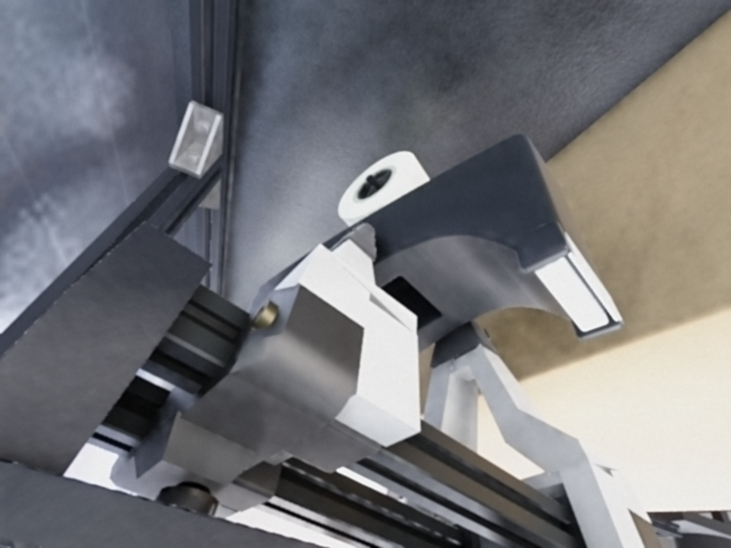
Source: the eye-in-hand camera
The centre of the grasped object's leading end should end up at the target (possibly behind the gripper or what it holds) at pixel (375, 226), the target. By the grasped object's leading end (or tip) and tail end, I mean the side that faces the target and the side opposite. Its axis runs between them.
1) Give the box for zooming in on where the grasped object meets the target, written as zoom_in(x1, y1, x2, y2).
zoom_in(170, 0, 620, 450)
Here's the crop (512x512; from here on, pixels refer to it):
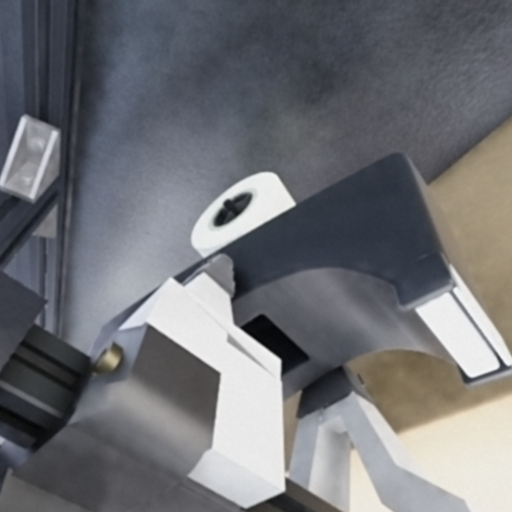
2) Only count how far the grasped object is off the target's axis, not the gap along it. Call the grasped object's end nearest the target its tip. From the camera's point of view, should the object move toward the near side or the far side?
Toward the near side.
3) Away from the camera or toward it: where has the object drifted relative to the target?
Away from it
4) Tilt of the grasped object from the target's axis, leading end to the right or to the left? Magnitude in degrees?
left, 3°
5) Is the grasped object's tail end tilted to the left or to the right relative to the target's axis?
right
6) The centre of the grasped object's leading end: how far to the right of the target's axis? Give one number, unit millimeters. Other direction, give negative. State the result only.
9.1
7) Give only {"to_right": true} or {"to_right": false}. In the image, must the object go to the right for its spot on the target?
{"to_right": false}
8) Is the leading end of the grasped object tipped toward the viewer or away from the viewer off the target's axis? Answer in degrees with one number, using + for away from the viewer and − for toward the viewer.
7
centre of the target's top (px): [234, 258]
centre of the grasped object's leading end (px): [246, 294]
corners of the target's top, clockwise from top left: [208, 249], [234, 237], [259, 267], [234, 277]
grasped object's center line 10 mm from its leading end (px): [244, 310]
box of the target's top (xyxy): [208, 237, 259, 277]
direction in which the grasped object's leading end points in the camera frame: [0.14, -0.67, 0.73]
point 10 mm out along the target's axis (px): [229, 273]
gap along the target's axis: 18.7 mm
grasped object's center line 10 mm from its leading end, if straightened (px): [242, 312]
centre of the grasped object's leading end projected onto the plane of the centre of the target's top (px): [253, 265]
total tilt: 7°
